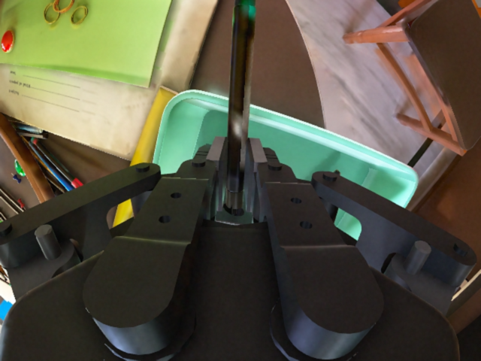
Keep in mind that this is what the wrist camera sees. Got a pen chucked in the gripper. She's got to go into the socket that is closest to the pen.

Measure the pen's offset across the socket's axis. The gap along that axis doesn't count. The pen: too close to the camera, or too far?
Too close
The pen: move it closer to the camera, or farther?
Farther
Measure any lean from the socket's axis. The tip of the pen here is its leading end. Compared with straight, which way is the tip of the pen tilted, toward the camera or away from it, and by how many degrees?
Away from the camera, 5°
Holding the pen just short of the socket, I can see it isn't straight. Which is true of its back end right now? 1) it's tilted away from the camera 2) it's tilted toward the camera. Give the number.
2
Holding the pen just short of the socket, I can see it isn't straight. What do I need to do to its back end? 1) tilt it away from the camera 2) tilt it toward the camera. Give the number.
1
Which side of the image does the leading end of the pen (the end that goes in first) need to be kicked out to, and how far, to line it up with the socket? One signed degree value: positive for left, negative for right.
15°
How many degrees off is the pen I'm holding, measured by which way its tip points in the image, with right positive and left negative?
15°
